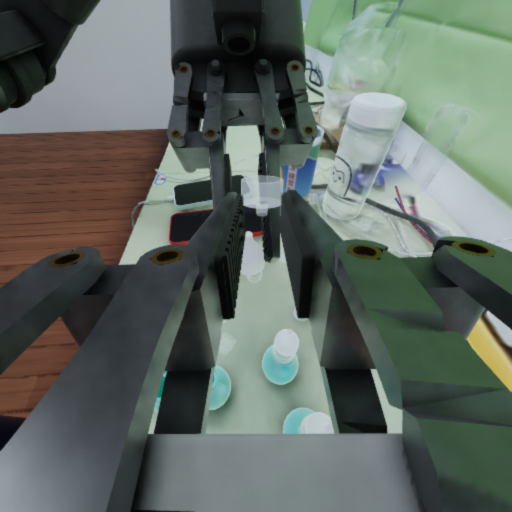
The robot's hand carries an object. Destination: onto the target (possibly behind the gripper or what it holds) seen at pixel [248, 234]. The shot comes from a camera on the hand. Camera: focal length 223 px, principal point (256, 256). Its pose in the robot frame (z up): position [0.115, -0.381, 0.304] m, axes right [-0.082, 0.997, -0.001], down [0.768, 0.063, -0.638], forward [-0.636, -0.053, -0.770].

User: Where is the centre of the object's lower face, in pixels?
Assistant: (261, 214)

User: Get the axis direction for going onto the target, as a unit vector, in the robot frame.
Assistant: [0.00, 0.00, -1.00]

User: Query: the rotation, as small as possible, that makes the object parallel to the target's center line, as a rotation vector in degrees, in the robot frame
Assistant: [-2, 21, 0]

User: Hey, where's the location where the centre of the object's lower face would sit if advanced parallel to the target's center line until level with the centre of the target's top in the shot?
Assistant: (261, 236)

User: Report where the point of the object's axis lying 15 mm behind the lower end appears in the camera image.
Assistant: (262, 183)

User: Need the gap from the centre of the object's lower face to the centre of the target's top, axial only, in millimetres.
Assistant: 15.2 mm

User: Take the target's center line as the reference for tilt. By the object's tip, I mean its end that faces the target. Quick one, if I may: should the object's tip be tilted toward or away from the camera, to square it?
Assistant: Away

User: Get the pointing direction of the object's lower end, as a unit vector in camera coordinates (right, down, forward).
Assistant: [0.00, 0.87, 0.49]

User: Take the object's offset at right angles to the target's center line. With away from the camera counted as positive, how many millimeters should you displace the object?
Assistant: 1.8 mm

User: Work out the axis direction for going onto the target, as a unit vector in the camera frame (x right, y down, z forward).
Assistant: [0.00, 0.64, 0.77]
